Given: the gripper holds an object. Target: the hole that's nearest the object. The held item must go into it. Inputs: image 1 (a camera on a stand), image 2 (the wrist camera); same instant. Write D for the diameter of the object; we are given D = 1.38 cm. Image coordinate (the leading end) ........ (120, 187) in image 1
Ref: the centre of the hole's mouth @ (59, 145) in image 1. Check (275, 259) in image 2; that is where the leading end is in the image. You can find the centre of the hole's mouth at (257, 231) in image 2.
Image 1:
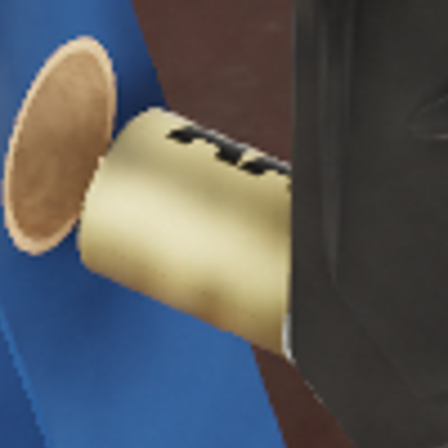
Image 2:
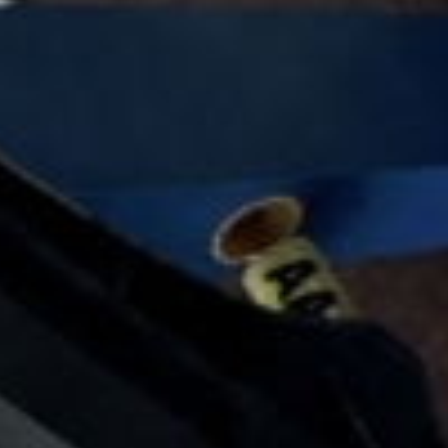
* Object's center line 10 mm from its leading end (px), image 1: (230, 236)
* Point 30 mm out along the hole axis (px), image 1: (397, 246)
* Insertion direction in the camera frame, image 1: [-0.85, -0.24, 0.47]
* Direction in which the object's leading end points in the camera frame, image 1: [-0.84, -0.36, 0.40]
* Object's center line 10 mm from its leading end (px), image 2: (305, 304)
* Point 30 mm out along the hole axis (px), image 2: (336, 366)
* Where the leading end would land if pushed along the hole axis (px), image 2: (261, 235)
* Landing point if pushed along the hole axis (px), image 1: (56, 168)

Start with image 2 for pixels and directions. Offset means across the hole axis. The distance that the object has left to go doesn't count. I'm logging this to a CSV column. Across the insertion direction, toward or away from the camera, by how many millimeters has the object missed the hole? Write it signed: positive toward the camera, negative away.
-1.8

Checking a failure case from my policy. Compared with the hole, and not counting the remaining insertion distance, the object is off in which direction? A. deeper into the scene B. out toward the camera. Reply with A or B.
A

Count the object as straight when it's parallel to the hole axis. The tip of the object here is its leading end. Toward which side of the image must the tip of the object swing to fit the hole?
Right

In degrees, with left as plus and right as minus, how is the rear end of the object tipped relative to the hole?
-3.1°

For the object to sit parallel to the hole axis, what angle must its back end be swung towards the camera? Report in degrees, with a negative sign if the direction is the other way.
7.6

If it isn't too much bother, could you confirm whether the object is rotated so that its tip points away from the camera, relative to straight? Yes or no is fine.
No

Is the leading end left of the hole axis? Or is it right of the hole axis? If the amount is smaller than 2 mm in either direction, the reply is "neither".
neither
